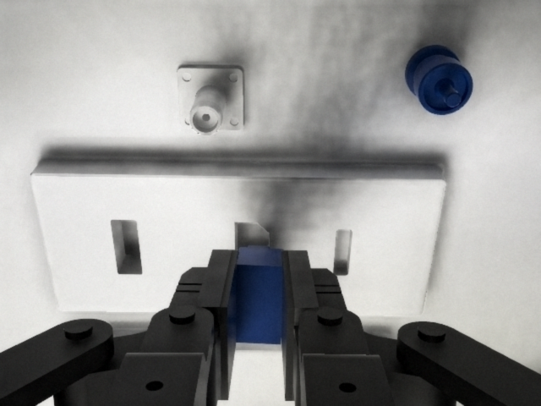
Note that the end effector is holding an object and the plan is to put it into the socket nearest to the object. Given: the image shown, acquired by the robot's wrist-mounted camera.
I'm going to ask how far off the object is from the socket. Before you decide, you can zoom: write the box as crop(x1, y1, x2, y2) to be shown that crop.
crop(160, 200, 360, 400)
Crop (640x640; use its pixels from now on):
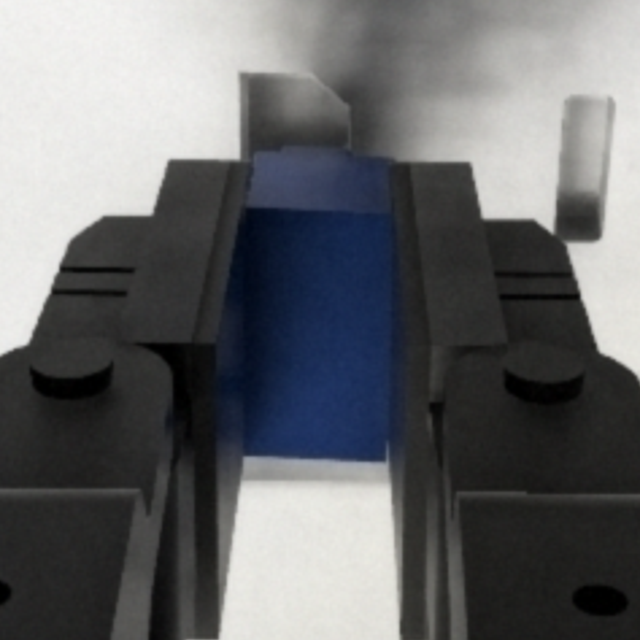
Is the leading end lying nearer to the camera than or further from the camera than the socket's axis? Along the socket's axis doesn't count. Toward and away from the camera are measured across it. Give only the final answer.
further
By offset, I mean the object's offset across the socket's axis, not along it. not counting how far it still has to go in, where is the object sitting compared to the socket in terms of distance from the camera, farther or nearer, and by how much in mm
farther, 5 mm
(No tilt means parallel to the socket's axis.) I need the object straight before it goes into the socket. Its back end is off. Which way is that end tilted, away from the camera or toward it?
Toward the camera.
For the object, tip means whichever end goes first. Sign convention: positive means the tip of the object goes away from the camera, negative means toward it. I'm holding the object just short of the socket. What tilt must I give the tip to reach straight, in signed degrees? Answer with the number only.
-18.6
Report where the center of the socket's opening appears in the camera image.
(295, 158)
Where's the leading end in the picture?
(322, 232)
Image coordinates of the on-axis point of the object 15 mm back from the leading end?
(319, 287)
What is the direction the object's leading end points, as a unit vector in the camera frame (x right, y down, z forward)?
[0.00, -0.20, 0.98]
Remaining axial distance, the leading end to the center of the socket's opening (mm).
4 mm
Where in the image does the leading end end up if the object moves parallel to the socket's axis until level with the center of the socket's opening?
(323, 205)
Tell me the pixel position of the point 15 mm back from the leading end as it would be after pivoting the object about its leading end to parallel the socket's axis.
(318, 337)
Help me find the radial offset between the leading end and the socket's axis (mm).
6
